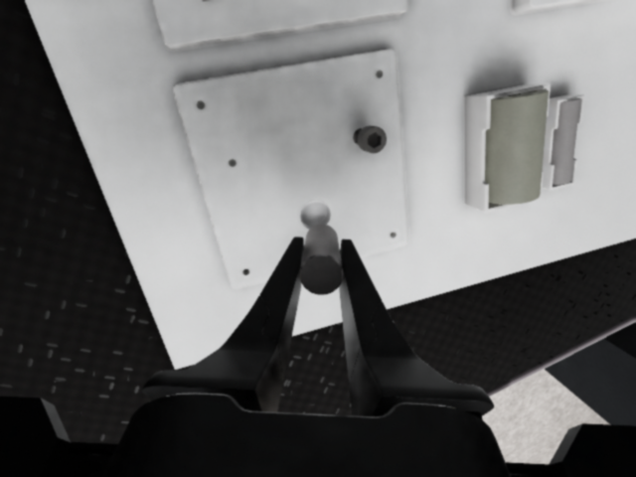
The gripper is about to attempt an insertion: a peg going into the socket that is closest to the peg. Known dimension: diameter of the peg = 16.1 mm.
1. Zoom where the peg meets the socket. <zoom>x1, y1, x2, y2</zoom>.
<zoom>250, 140, 410, 300</zoom>
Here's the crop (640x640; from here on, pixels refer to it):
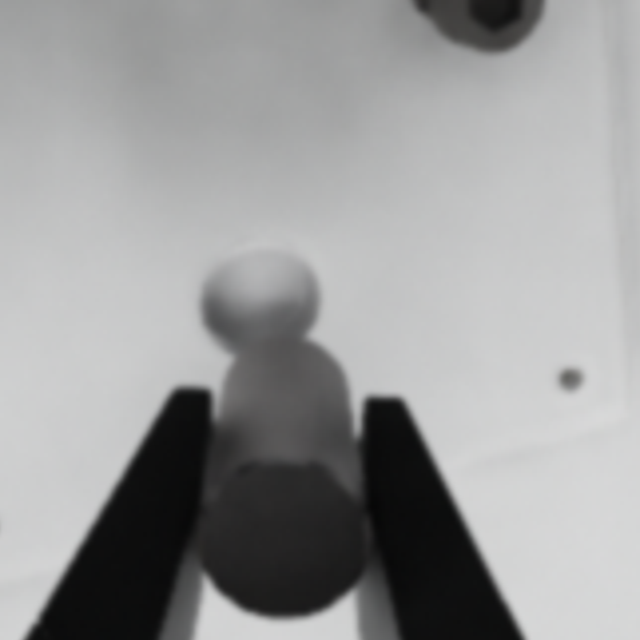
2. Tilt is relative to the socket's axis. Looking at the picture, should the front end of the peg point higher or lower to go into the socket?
higher
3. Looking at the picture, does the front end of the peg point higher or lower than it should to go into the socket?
lower
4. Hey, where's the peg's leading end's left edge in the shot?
(220, 398)
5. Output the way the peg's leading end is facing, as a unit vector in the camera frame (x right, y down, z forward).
[0.01, -0.27, 0.96]
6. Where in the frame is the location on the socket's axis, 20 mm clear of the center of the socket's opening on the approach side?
(296, 346)
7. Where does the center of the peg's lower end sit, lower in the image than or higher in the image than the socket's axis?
lower
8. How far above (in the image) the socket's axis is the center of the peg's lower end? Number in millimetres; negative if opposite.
-4.4
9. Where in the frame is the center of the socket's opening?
(261, 301)
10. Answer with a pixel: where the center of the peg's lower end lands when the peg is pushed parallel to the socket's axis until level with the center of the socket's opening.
(240, 333)
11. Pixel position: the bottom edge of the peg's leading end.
(284, 458)
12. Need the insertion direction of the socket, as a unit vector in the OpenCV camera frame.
[-0.23, -0.34, 0.91]
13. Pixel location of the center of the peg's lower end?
(285, 397)
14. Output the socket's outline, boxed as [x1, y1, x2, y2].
[200, 242, 320, 359]
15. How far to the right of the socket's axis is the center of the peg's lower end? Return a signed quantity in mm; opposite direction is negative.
-3.0
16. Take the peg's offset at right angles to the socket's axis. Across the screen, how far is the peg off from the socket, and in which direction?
3.0 mm to the left
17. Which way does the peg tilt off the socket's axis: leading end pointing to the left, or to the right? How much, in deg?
14° right
